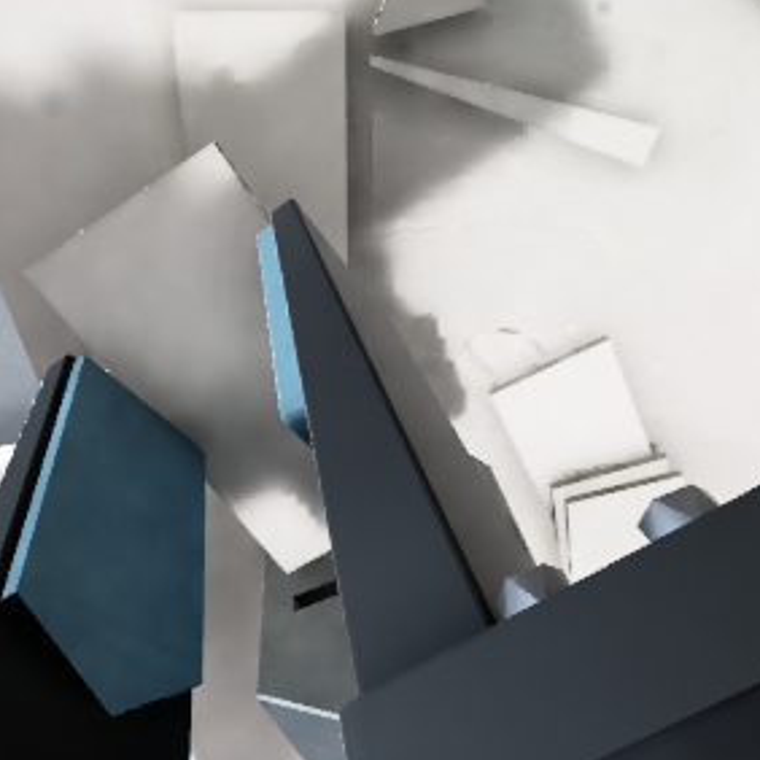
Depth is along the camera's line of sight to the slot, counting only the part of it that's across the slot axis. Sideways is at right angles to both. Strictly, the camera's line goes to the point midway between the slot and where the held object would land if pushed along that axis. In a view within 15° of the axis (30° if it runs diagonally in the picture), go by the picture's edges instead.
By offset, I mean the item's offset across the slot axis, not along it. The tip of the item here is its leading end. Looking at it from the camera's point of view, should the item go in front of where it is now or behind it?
front
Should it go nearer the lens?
Yes
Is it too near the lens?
No
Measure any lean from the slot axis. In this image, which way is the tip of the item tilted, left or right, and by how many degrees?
Right, 7 degrees
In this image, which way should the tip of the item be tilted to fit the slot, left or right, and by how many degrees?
Left, 7 degrees
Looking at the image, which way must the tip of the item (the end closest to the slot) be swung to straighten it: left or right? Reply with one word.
left
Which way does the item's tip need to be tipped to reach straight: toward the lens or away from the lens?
Away from the lens, by 5°.
